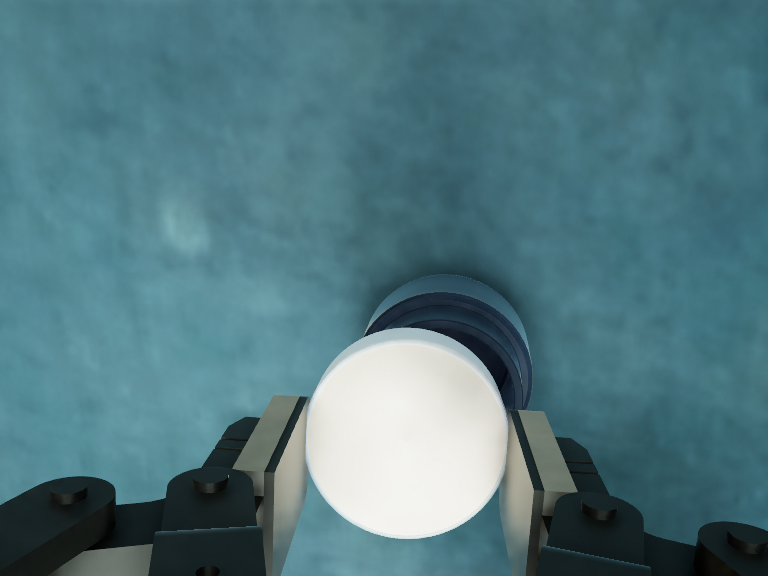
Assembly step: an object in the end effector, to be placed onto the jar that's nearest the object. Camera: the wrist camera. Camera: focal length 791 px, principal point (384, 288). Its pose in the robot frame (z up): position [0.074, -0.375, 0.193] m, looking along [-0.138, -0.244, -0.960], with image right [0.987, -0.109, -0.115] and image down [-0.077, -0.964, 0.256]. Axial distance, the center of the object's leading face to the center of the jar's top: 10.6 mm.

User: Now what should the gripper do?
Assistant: Swing the object's tail end 3° left and 8° away from the camera, pivoting on its leading end. Shift the object 6.0 mm right and 2.1 mm towards the camera. Then slide it straight on.
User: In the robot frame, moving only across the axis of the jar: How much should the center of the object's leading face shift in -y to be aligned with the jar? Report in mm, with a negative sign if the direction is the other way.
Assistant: -0.5
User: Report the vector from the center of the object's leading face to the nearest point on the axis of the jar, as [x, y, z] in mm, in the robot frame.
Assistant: [6.3, 0.5, 0.0]
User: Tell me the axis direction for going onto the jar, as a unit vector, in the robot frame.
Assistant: [0.00, 0.00, -1.00]
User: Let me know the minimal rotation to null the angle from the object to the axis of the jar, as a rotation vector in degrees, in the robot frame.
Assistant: [7, -4, 0]
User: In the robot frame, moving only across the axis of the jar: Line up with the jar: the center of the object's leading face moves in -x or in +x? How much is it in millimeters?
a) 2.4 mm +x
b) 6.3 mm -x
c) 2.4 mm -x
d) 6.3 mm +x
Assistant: d
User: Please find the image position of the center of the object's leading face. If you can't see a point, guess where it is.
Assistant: (407, 422)
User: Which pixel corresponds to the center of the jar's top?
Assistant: (439, 398)
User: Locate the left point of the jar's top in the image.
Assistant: (358, 384)
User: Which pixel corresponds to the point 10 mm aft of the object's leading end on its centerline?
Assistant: (406, 438)
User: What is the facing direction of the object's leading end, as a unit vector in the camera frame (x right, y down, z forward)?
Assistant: [0.05, -0.14, 0.99]
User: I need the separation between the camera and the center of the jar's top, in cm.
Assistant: 17.5 cm
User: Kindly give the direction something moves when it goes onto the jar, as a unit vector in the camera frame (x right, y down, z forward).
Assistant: [0.11, -0.26, 0.96]
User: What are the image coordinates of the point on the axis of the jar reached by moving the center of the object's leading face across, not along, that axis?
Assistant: (437, 418)
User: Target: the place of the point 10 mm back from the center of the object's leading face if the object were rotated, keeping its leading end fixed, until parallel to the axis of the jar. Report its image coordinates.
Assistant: (402, 444)
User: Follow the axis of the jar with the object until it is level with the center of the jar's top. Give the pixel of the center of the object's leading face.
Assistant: (411, 402)
